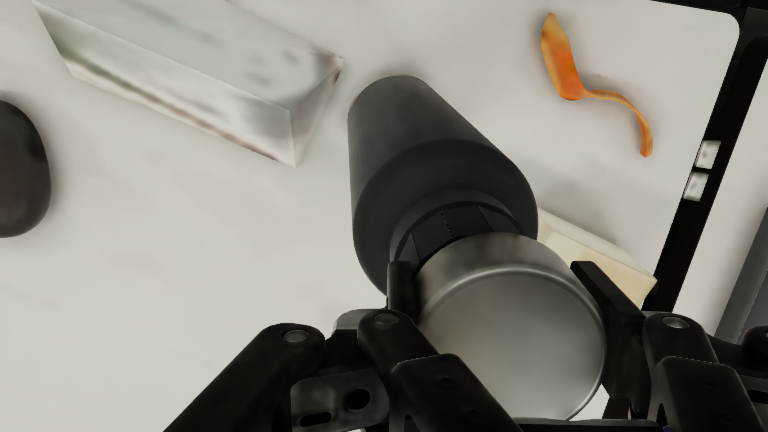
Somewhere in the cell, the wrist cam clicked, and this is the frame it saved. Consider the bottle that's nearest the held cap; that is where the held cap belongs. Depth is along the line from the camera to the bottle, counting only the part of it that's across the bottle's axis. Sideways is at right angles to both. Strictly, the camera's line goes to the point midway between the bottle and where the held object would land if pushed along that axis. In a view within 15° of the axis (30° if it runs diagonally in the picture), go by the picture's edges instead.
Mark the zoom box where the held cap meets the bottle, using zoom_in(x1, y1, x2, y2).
zoom_in(310, 92, 650, 432)
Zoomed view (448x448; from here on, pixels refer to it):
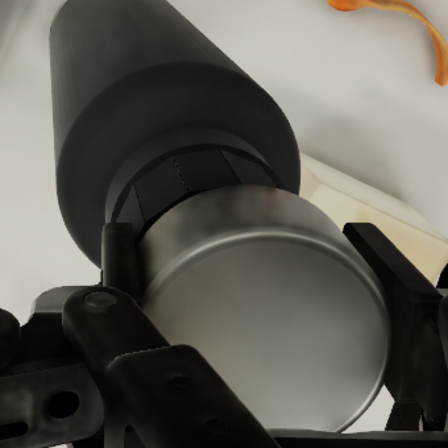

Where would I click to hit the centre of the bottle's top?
(222, 275)

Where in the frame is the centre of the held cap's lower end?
(240, 293)

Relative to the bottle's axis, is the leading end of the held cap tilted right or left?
right

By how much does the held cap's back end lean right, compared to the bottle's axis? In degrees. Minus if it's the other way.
-4

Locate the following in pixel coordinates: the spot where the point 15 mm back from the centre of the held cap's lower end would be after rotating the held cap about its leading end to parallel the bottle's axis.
(260, 333)

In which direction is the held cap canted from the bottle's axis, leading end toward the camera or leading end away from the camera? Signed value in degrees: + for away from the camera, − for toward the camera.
6

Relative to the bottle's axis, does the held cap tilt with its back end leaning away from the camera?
no

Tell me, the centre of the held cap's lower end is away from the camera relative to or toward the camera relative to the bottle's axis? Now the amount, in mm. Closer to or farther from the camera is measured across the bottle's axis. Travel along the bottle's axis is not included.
2.6 mm away

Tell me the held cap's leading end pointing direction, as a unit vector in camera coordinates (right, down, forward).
[0.03, -0.29, 0.96]

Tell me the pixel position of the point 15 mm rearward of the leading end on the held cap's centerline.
(252, 328)

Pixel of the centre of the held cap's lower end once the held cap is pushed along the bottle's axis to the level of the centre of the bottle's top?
(234, 280)
